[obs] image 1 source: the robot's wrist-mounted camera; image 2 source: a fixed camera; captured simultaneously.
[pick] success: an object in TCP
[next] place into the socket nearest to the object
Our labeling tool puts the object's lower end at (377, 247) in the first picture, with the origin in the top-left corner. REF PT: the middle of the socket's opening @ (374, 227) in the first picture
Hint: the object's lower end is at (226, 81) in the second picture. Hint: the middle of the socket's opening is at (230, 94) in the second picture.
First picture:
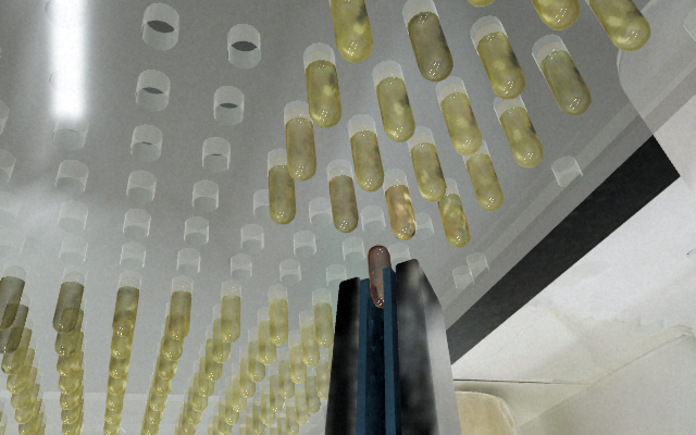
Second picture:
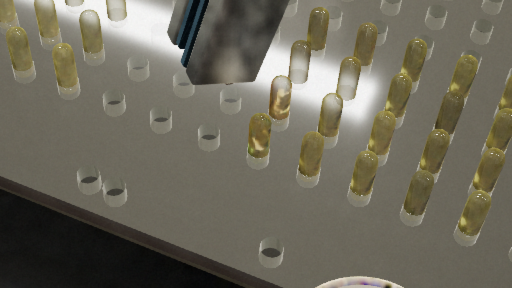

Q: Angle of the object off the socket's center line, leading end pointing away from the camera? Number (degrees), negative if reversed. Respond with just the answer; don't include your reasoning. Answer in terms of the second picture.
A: -3

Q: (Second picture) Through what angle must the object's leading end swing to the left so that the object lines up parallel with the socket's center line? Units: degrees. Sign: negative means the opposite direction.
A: -8

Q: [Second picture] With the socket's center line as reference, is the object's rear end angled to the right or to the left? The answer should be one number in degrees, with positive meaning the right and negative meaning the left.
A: 8
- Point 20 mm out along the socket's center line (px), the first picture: (384, 290)
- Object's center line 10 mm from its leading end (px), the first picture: (380, 276)
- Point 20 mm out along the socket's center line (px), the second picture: (232, 47)
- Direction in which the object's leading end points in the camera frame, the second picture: [-0.18, 0.65, 0.74]
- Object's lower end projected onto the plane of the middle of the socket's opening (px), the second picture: (225, 95)
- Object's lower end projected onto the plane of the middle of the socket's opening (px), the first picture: (374, 230)
